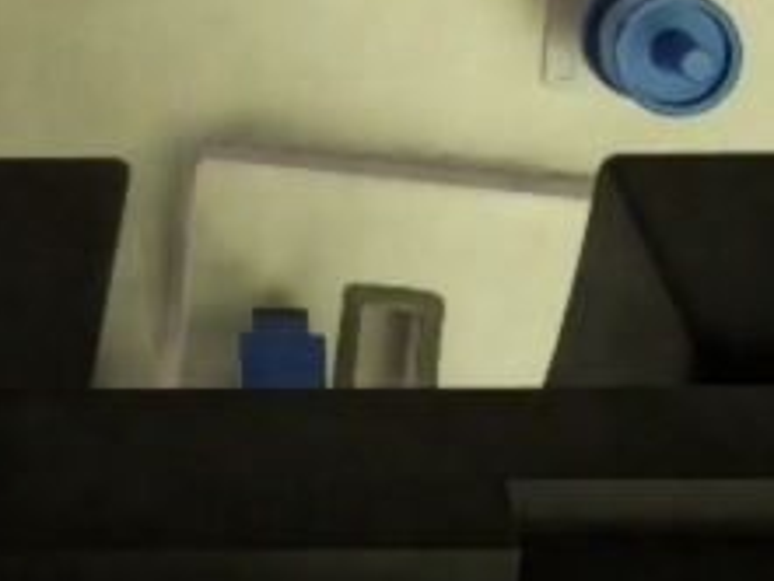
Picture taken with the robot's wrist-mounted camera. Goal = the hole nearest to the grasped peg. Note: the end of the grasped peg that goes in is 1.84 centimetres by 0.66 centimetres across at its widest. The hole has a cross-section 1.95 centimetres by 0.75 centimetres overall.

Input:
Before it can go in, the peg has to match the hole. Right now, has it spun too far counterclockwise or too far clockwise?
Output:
counterclockwise
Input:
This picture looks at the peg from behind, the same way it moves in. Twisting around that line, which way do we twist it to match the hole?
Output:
Clockwise.
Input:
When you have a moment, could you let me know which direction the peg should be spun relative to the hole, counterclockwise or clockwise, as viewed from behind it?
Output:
Clockwise
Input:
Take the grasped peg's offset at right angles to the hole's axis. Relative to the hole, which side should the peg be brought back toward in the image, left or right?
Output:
Right
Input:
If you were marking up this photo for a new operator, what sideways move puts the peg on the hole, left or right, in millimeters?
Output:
Right, 12 mm
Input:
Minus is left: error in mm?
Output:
-12 mm
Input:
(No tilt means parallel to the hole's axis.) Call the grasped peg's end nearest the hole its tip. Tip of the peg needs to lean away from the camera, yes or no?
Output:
Yes
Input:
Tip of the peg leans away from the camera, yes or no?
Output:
No
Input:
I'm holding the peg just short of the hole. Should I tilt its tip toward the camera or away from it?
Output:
Away from the camera.
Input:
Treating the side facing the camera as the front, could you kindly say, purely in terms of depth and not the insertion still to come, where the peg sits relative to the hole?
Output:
In front of it
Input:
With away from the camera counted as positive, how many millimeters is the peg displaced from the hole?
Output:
-3 mm
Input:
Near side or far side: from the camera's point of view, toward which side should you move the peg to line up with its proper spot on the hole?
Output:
Far side
